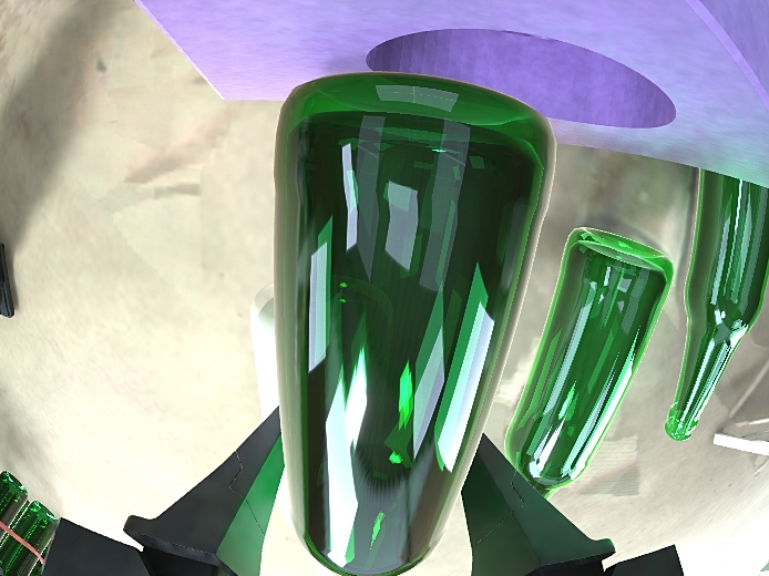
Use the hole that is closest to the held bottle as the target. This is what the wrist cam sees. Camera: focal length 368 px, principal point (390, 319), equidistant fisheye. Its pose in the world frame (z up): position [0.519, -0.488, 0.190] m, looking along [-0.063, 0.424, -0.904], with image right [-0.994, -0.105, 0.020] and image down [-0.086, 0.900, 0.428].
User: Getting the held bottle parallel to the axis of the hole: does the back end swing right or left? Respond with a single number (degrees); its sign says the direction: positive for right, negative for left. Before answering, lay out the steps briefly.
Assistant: Leading end at (422, 98)
50 mm back along its center line: (397, 290)
If it were straight, that would be at (397, 290)
The difference has a component of 0.2 px left
At about 3.74 px/mm, that's 0.2 / 3.74 = 0.1 mm
Its back end leans asin(0.1 / 50) = 0° that way
Answer: 0

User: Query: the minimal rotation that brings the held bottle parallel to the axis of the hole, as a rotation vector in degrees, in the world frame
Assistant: [0, 0, 0]

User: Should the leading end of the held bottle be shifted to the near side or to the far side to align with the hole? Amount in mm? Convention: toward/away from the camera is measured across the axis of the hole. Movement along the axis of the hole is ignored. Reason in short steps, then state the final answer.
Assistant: Leading end at (422, 98), hole at (521, 87)
Gap along the axis ≈ 5.3 mm
Pushed straight in, it lands at (424, 77)
Its miss has a component of 5.2 px to the far side
Scale that way ≈ 0.95 px/mm
Offset = 5.2 / 0.95 = 5.5 mm
Answer: 5.5 mm to the near side

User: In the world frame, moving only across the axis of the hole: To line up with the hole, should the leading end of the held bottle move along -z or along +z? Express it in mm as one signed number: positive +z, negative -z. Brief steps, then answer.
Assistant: Move right ≈ 22.2 mm, along [-0.98, 0.01, 0.21]
Move to the far side ≈ -5.5 mm, along [-0.21, 0.00, -0.98]
z: 22.2 × 0.21 + -5.5 × -0.98 = 10.1 mm
Answer: 10.1

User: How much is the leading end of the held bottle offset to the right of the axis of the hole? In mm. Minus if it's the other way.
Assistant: -22.2

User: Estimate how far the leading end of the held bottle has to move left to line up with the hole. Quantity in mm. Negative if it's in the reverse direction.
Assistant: -22.2

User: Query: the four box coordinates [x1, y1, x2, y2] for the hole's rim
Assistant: [365, 28, 676, 128]

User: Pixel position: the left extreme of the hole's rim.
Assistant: (370, 68)

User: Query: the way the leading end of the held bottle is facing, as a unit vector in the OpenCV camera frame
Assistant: [0.11, -0.90, -0.43]

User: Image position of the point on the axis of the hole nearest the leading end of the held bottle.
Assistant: (518, 109)
